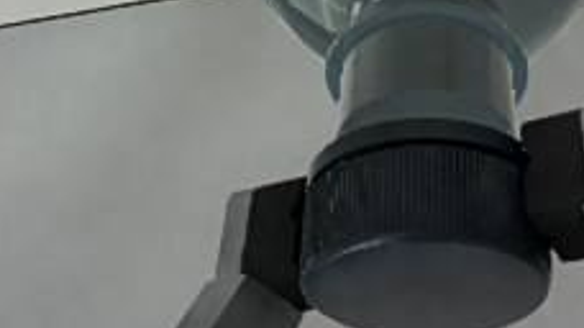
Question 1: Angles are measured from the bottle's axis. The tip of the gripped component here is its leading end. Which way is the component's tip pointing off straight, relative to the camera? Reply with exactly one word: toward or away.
toward
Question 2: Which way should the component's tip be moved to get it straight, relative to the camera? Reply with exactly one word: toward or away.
away
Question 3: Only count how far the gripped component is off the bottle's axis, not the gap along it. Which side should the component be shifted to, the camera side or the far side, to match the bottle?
The far side, 5.1 mm.
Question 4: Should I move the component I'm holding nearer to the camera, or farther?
I should move it farther.
